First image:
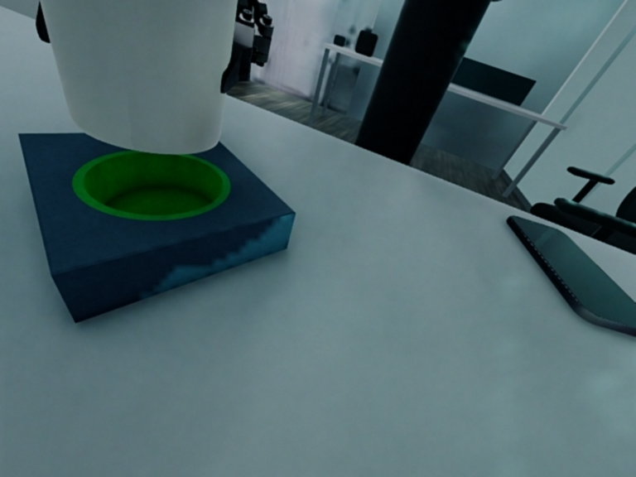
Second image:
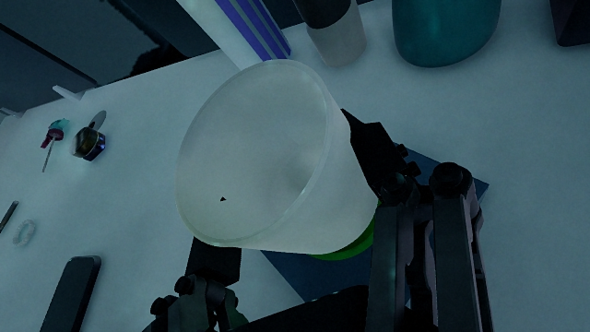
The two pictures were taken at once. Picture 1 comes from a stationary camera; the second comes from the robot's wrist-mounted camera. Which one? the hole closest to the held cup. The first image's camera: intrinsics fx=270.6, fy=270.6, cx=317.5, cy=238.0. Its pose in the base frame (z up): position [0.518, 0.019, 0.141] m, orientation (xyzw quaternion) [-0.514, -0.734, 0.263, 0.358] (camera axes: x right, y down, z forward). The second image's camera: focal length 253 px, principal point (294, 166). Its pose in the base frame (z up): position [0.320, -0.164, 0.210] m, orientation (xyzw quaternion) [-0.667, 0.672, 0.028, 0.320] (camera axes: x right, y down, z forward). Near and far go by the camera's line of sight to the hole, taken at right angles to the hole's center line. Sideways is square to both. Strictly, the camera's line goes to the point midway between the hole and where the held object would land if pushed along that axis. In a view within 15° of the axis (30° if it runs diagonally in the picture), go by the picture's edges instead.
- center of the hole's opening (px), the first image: (160, 179)
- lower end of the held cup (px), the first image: (153, 128)
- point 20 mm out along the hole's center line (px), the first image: (157, 150)
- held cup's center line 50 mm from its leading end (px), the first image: (149, 29)
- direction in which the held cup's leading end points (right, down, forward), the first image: [-0.30, 0.76, 0.57]
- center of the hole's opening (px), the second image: (330, 198)
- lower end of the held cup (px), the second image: (320, 192)
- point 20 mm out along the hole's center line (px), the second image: (320, 190)
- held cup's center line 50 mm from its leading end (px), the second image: (276, 165)
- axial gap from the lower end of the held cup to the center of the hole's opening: 31.2 mm
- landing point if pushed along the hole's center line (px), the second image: (336, 205)
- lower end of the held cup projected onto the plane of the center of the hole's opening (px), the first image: (159, 173)

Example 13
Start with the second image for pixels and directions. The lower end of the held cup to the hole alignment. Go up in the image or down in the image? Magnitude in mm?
up, 6.1 mm

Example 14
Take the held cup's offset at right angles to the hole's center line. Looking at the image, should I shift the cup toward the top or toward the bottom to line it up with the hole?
Shift it toward the top of the image.

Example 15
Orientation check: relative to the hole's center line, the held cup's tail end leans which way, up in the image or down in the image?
down

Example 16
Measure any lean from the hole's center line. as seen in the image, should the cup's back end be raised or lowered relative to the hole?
it should be raised.

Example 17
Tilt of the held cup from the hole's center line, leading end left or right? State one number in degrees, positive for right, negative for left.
2.5

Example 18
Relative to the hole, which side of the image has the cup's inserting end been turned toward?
Right

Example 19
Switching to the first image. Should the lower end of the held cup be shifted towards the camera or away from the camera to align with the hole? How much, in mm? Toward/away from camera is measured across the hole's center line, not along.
towards, 7.5 mm

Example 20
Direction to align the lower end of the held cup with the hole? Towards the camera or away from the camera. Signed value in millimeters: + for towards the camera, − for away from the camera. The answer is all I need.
7.5
